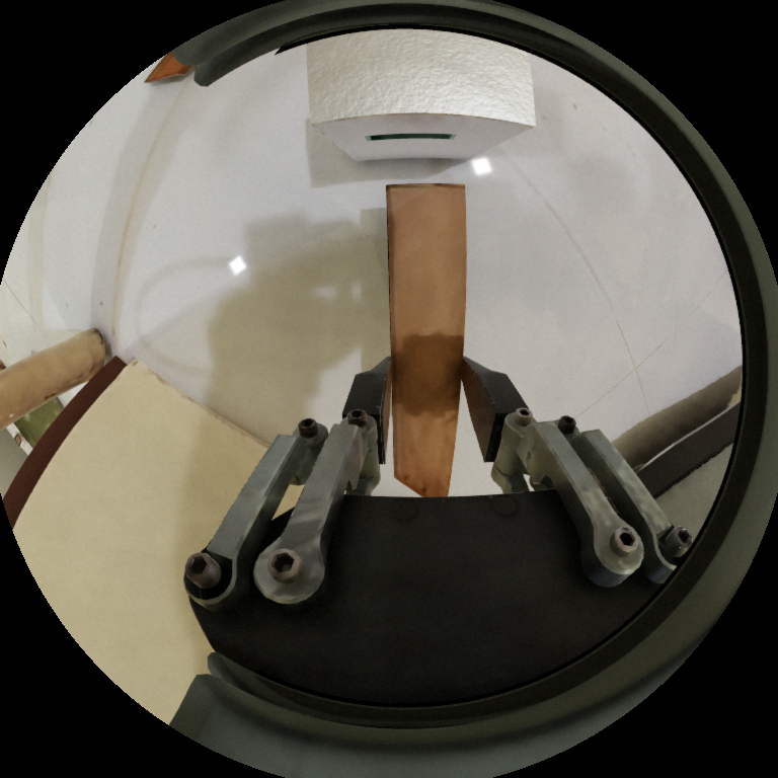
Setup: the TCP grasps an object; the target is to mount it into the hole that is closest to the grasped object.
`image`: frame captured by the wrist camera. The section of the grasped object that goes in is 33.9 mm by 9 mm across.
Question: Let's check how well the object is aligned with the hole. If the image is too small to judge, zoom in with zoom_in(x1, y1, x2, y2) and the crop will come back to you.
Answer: zoom_in(230, 70, 620, 460)
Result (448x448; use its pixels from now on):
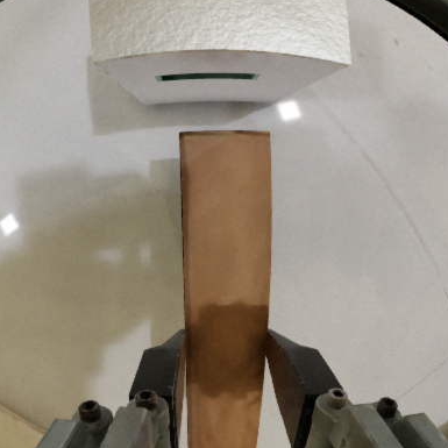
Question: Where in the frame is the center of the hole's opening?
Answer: [207, 75]
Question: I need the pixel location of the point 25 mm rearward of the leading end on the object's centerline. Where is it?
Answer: [226, 192]
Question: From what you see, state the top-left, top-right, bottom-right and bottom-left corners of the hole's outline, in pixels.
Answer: [159, 75], [255, 74], [251, 79], [162, 81]
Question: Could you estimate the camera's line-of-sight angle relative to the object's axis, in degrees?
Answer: 72°
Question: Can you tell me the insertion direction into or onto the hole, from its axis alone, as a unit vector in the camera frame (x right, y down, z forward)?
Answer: [-0.06, -0.79, -0.62]
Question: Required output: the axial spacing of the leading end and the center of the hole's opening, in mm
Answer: 24 mm
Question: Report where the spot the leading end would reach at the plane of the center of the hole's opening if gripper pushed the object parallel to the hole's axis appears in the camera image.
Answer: [221, 75]
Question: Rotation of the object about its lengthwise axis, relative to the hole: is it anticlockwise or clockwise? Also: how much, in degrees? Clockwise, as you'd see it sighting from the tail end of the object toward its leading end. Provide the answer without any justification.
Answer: Clockwise, 2°
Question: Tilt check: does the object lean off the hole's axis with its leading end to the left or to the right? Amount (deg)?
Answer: 0°
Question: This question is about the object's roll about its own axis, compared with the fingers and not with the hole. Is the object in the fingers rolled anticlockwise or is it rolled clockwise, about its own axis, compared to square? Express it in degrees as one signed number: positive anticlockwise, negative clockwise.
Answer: -2
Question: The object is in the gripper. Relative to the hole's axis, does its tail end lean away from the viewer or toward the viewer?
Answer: Toward
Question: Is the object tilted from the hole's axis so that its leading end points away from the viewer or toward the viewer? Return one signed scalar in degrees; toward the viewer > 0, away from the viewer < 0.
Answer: -14
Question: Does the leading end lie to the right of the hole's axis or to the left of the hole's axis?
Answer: Right
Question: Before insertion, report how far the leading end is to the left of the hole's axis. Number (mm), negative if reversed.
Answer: -5
